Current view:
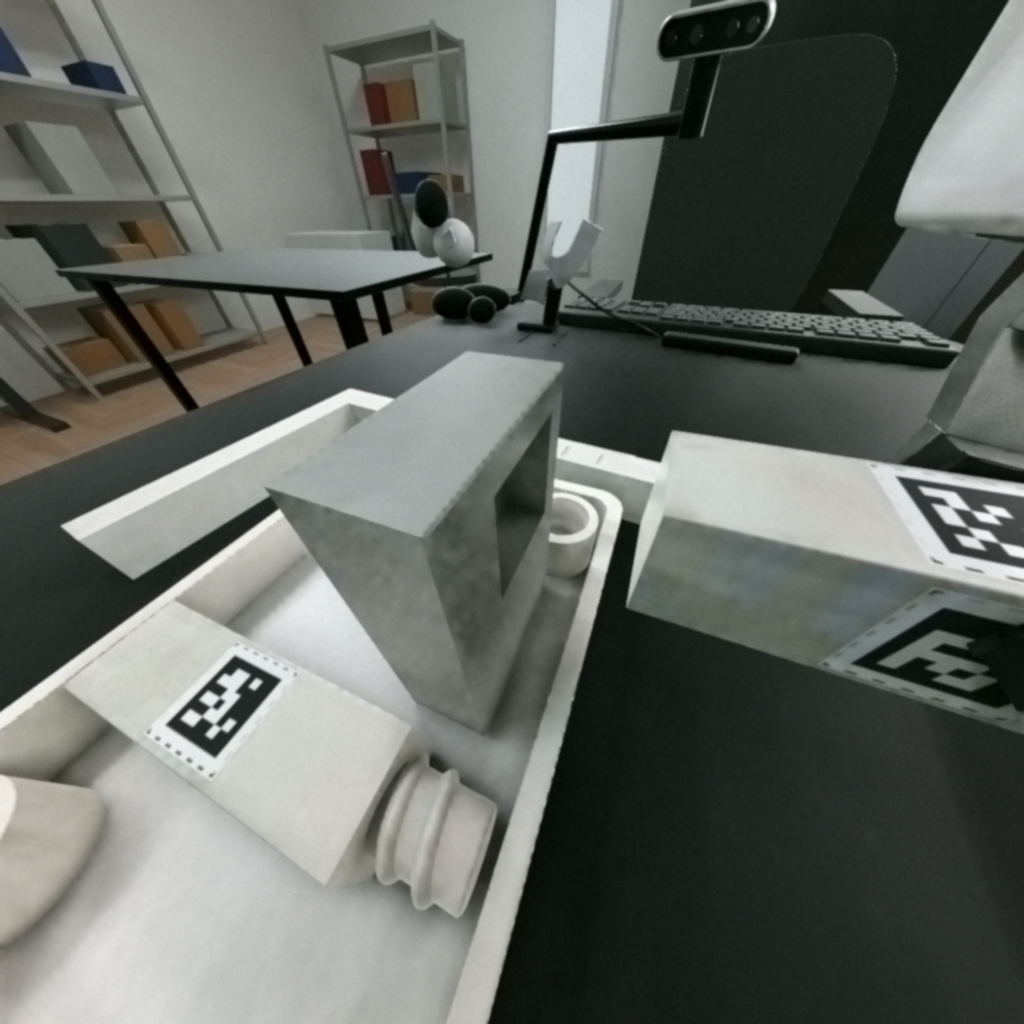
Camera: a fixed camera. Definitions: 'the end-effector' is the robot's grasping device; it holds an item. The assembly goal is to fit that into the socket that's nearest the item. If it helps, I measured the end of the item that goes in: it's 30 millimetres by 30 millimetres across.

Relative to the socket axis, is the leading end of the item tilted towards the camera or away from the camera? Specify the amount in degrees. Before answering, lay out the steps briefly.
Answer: If it were straight, the item would be seen about 96° from end-on
It's seen about 95° from end-on
Its rear end leans 96 - 95 = 1° towards the camera, so its leading end points away from the camera
So: 1° away
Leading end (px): [649, 519]
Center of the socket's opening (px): [526, 506]
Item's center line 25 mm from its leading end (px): [776, 549]
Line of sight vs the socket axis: 75°
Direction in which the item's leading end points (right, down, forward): [-0.92, -0.24, 0.30]
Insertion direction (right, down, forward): [-0.92, -0.25, 0.29]
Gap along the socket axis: 28.3 mm
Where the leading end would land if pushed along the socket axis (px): [532, 490]
